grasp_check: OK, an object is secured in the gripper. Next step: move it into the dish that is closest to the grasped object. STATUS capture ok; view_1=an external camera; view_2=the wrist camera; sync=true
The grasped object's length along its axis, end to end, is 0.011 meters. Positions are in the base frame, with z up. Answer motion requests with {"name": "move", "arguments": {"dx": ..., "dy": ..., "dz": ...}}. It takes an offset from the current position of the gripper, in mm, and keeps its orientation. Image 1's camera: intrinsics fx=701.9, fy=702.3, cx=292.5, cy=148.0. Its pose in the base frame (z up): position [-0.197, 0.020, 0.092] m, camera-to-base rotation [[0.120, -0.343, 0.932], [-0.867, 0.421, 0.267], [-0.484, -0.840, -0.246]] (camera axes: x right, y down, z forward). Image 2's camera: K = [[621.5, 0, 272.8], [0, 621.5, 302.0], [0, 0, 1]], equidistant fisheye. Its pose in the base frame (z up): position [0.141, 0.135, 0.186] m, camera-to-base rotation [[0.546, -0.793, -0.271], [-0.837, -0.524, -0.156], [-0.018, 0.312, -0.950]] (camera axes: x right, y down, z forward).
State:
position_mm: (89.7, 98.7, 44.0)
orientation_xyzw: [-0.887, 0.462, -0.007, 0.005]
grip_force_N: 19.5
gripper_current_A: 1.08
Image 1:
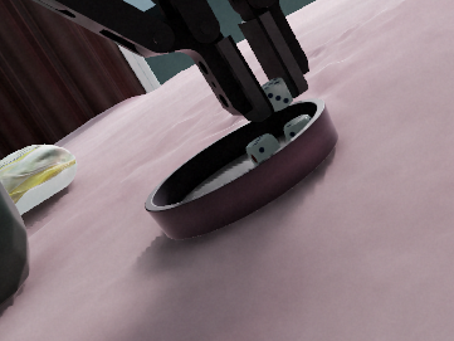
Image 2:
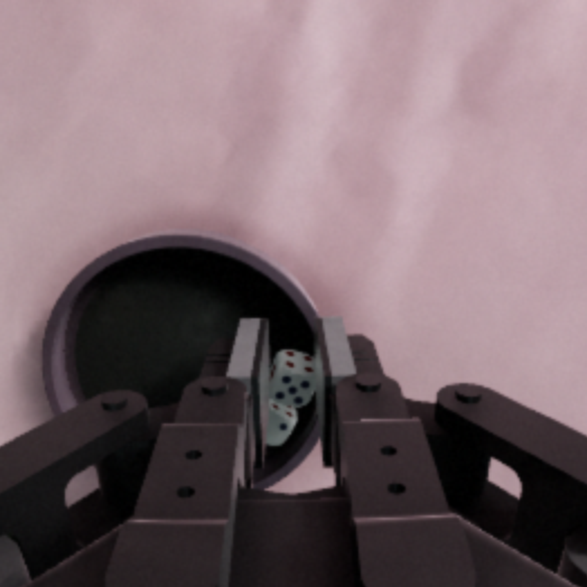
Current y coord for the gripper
98.7
